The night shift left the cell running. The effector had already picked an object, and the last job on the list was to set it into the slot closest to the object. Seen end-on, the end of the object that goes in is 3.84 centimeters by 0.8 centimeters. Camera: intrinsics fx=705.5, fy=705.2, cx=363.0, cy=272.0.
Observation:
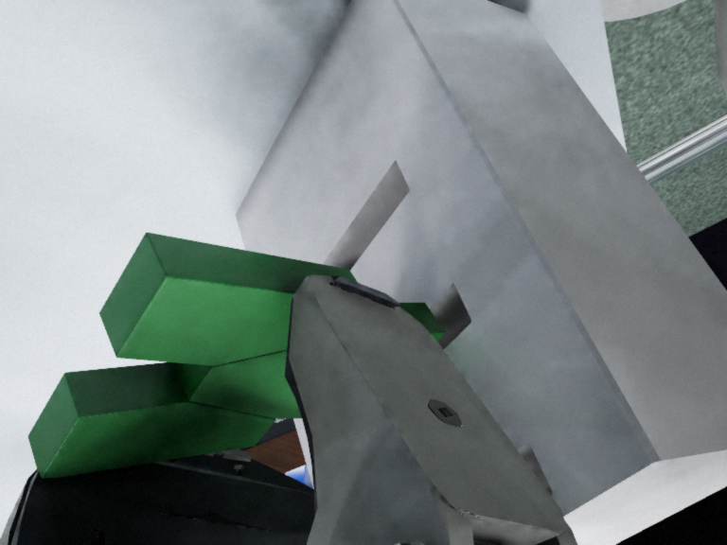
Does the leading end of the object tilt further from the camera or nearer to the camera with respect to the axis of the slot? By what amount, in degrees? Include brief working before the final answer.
If it were straight, the object would be seen about 53° from end-on
It's seen about 40° from end-on
Its tail end leans 53 - 40 = 13° nearer to the camera, so its leading end points further from the camera
Answer: 13° further

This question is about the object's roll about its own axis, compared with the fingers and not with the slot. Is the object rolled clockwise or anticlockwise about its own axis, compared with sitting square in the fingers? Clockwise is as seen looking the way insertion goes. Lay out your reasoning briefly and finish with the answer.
Across its leading end, its midline runs from (386, 345) to (406, 376)
Square in the fingers, that would run from (388, 343) to (405, 378)
So it's rolled about 9° anticlockwise
Answer: anticlockwise

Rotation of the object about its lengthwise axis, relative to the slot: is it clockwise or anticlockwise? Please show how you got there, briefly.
Across its leading end, its midline runs from (386, 345) to (406, 376)
Matched to the slot, that would run from (388, 343) to (405, 377)
So it's rolled about 8° anticlockwise
Answer: anticlockwise

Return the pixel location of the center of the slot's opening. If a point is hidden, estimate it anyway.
(408, 358)

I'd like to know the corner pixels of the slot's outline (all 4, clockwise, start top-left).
(453, 282), (472, 321), (369, 423), (356, 387)

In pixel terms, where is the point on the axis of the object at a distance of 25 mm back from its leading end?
(304, 362)

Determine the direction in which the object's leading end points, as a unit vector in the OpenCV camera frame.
[0.68, 0.08, 0.73]

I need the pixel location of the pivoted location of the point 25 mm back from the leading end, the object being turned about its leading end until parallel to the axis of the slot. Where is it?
(285, 363)

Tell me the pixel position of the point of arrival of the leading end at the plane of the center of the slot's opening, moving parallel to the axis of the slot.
(409, 360)

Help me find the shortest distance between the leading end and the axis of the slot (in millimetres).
0.6
